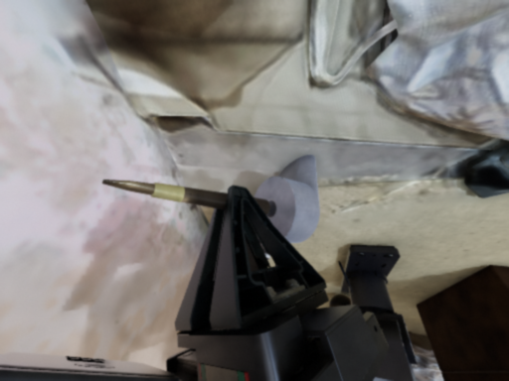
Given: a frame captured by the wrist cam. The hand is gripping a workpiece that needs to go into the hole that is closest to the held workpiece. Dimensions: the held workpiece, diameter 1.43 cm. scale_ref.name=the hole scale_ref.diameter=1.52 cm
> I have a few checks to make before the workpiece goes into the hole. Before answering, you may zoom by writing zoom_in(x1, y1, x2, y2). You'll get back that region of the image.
zoom_in(220, 140, 330, 250)
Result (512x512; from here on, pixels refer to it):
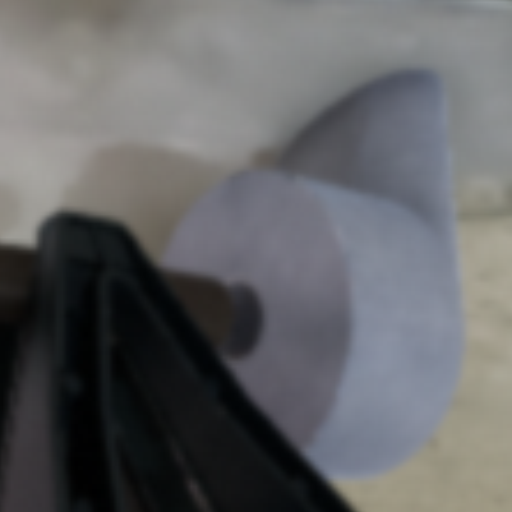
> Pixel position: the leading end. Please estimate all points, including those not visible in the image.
x=209, y=316
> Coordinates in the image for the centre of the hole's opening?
x=235, y=320
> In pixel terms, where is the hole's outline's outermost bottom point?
x=231, y=360
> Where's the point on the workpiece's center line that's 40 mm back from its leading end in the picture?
x=24, y=286
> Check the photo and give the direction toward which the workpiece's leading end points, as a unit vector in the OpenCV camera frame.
[0.74, 0.17, 0.65]
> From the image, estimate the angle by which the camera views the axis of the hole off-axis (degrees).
50 degrees
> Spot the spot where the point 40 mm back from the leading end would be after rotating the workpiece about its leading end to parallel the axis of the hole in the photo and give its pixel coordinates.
x=9, y=292
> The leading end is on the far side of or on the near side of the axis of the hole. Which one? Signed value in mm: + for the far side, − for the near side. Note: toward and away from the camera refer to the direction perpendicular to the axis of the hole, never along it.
-5.4
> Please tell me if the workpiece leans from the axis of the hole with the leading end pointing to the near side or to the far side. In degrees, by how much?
Far side, 6 degrees
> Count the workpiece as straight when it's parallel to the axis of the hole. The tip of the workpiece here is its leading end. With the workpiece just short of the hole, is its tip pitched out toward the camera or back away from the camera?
Back away from the camera
